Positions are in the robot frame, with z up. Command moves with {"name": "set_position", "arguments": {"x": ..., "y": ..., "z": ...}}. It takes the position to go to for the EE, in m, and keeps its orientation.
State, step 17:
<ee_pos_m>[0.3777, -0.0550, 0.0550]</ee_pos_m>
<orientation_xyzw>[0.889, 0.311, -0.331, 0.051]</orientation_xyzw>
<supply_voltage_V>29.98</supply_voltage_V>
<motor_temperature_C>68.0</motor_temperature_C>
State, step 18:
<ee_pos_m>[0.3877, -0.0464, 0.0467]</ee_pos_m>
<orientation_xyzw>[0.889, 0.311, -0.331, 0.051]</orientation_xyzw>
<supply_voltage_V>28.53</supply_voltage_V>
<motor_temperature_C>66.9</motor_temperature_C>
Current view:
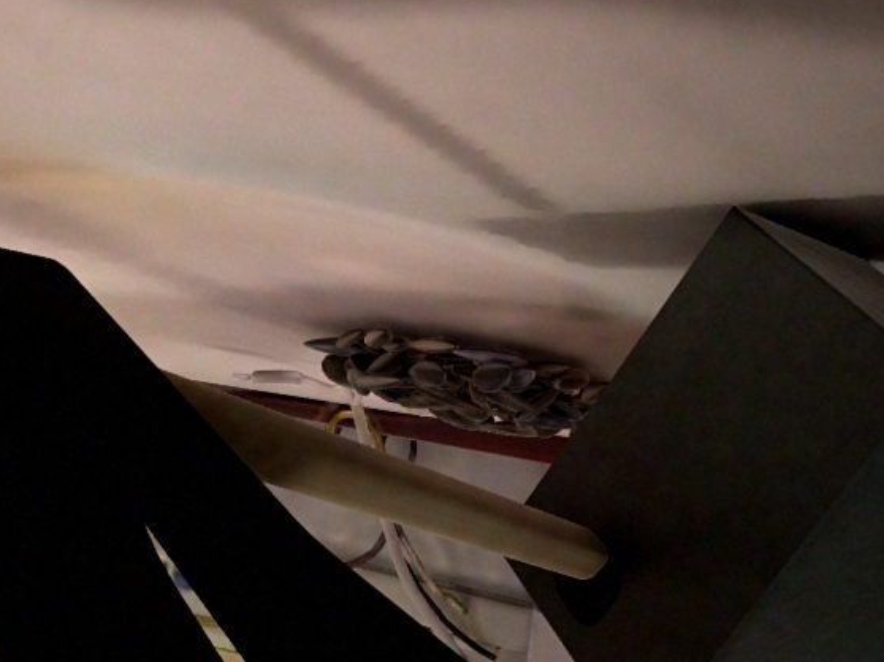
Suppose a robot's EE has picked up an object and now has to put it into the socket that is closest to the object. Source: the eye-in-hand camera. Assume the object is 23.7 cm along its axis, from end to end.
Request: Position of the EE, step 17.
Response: [0.3777, -0.0550, 0.0550]

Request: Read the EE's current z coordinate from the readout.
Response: 0.0467

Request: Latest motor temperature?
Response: 66.9 C

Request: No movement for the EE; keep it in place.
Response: {"name": "set_position", "arguments": {"x": 0.3877, "y": -0.0464, "z": 0.0467}}
